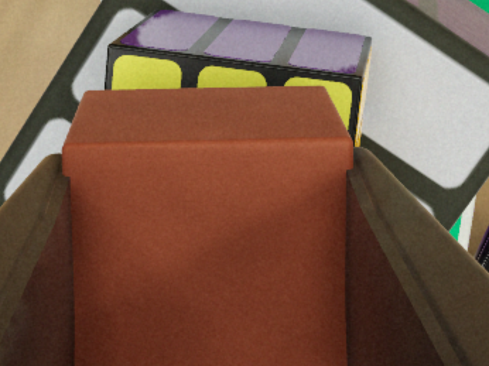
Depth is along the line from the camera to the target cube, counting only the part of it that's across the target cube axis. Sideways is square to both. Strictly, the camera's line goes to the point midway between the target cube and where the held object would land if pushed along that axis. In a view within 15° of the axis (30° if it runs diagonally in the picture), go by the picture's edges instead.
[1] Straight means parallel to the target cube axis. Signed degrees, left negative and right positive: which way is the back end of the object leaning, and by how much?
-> +8°

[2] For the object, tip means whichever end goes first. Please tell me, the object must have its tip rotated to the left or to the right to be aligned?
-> To the right.

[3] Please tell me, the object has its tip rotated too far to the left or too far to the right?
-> Too far to the left.

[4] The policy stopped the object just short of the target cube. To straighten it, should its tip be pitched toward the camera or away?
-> Its tip should be pitched toward the camera.

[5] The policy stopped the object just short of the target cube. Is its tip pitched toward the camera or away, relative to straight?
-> Its tip is pitched away from the camera.

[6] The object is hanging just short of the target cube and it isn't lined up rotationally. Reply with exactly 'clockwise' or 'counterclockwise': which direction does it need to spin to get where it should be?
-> clockwise

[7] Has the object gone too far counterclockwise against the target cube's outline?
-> Yes
